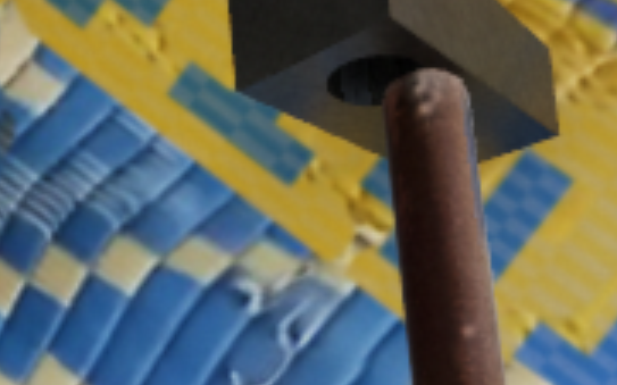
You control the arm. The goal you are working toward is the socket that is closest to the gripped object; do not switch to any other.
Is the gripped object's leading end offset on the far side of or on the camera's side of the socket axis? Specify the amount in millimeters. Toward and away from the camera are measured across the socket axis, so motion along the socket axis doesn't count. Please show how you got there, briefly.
Leading end at (424, 93), socket at (377, 82)
Gap along the axis ≈ 3.5 mm
Pushed straight in, it lands at (422, 79)
Its miss has a component of 2.4 px away from the camera
Scale that way ≈ 1.95 px/mm
Offset = 2.4 / 1.95 = 1.2 mm
=> Far side, 1.2 mm
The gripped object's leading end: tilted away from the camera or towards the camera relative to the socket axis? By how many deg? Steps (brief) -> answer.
If it were straight, the gripped object would be seen about 64° from end-on
It's seen about 58° from end-on
Its tail end leans 64 - 58 = 6° towards the camera, so its leading end points away from the camera
=> Away, 6°
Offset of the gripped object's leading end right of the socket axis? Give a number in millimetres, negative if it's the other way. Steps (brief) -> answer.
Leading end at (424, 93), socket at (377, 82)
Gap along the axis ≈ 3.5 mm
Pushed straight in, it lands at (422, 79)
Its miss has a component of 44.9 px right
Scale that way ≈ 4.0 px/mm
Offset = 44.9 / 4.0 = 11.2 mm
=> +11.2
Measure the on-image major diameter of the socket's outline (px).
102 px
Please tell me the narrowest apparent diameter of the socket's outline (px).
50 px
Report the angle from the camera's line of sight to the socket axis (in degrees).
63°
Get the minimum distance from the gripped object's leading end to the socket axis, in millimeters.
11.3 mm
